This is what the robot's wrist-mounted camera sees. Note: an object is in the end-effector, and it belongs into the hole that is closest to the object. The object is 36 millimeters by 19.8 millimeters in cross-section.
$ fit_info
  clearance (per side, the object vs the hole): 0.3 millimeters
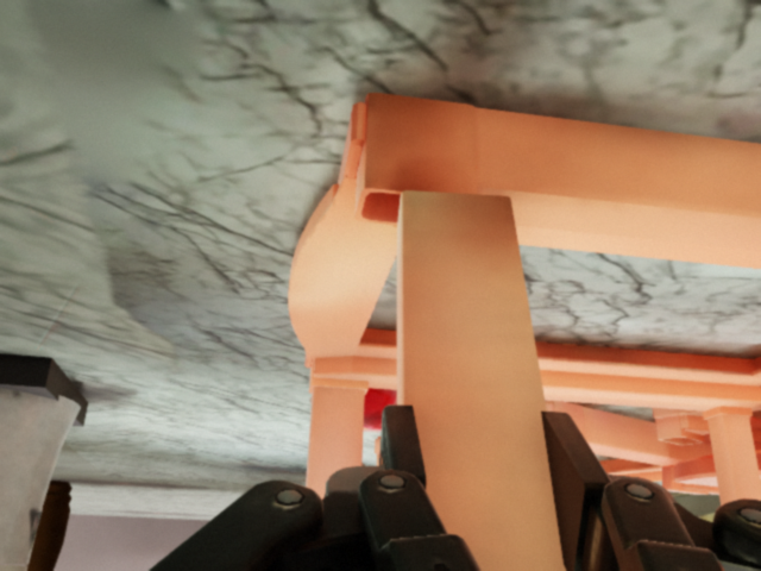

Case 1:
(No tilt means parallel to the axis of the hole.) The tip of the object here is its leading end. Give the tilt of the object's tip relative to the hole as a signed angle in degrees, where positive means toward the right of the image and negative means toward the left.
-2°
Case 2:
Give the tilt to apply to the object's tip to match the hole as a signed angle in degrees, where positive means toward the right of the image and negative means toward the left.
+2°
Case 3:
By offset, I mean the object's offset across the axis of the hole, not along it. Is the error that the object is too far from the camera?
No
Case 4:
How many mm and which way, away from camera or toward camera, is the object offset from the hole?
11 mm toward the camera.
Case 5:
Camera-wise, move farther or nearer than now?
Farther
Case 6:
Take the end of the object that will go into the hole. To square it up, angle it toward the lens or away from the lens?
Toward the lens
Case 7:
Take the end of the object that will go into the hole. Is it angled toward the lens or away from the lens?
Away from the lens
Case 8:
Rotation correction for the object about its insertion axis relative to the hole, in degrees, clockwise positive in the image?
+6
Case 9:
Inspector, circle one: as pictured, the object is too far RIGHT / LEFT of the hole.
Right
